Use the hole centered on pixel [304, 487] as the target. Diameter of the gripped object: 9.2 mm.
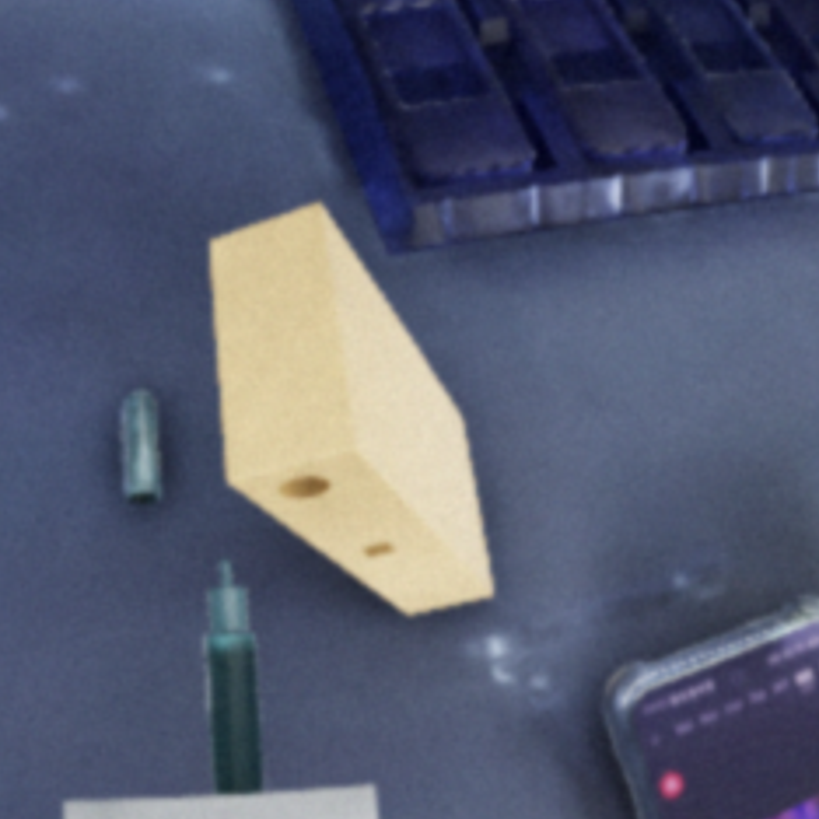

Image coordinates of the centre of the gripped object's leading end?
(224, 558)
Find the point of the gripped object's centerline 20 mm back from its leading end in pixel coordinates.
(231, 668)
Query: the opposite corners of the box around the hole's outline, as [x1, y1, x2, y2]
[277, 476, 330, 498]
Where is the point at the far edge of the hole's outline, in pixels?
(303, 498)
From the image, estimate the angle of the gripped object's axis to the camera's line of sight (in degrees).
85
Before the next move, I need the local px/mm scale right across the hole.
5.3
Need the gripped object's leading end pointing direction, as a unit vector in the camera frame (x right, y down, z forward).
[-0.06, -0.98, 0.21]
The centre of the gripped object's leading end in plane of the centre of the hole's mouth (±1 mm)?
no
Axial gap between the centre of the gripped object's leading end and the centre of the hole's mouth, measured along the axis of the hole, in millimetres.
13.1 mm
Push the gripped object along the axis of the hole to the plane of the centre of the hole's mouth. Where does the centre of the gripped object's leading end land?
(220, 492)
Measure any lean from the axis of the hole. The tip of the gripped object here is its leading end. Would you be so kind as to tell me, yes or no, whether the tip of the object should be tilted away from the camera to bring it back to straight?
Yes
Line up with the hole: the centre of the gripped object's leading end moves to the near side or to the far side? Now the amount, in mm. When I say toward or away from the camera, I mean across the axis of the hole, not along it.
1.6 mm to the far side
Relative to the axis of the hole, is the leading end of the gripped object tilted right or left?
right
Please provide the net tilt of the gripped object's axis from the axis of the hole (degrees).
14
